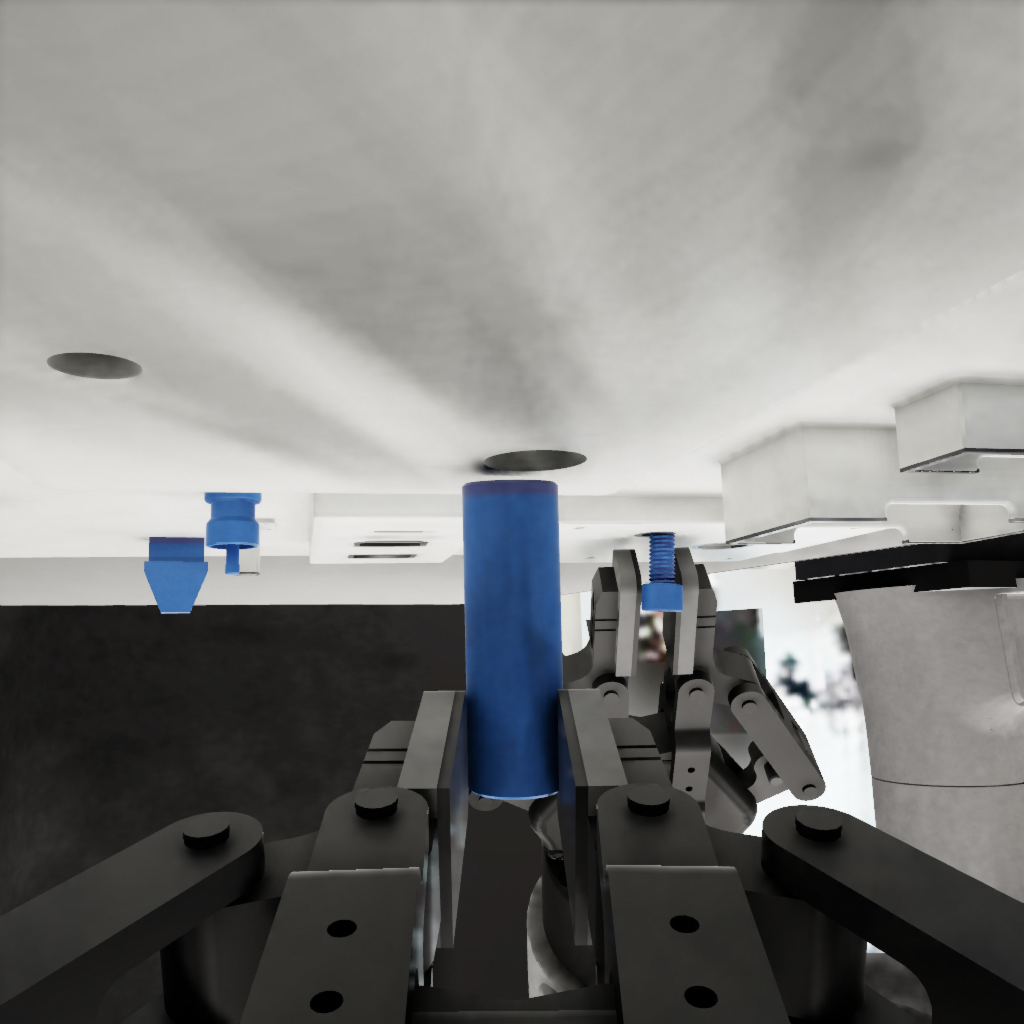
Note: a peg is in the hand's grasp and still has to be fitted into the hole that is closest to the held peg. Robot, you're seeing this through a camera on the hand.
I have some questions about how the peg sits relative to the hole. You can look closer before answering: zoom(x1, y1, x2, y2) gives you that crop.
zoom(260, 380, 690, 810)
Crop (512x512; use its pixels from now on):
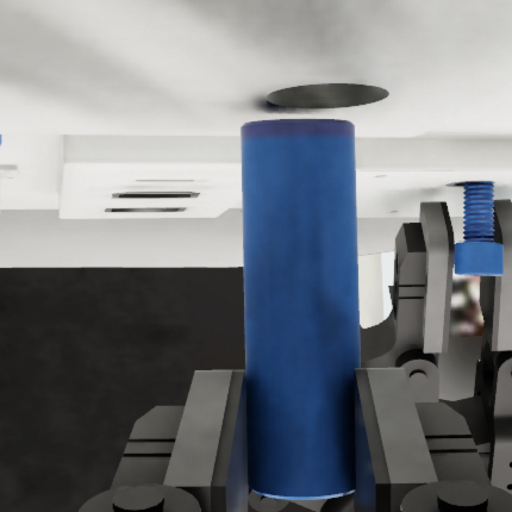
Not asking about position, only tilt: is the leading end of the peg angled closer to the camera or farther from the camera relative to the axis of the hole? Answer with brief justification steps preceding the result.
If it were straight, the peg would be seen about 80° from end-on
It's seen about 86° from end-on
Its back end leans 86 - 80 = 6° farther from the camera, so its leading end points closer to the camera
So: Closer
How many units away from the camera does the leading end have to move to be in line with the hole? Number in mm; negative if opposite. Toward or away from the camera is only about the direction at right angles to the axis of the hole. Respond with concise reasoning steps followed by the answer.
Leading end at (297, 122), hole at (327, 97)
Gap along the axis ≈ 2.9 mm
Pushed straight in, it lands at (296, 102)
Its miss has a component of 4.5 px farther from the camera
Scale that way ≈ 1.45 px/mm
Offset = 4.5 / 1.45 = 3.1 mm
So: -3.1
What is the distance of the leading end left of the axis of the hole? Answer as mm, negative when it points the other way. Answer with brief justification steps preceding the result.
Leading end at (297, 122), hole at (327, 97)
Gap along the axis ≈ 2.9 mm
Pushed straight in, it lands at (296, 102)
Its miss has a component of 31.0 px left
Scale that way ≈ 7.19 px/mm
Offset = 31.0 / 7.19 = 4.3 mm
So: 4.3
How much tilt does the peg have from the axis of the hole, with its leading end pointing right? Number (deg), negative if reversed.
1
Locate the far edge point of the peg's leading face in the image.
(298, 127)
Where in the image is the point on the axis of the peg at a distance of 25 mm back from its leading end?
(300, 302)
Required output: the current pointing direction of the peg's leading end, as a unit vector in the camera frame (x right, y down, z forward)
[-0.02, -1.00, 0.05]
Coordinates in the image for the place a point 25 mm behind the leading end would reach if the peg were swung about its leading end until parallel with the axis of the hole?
(303, 302)
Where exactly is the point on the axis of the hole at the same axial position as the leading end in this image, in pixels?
(328, 117)
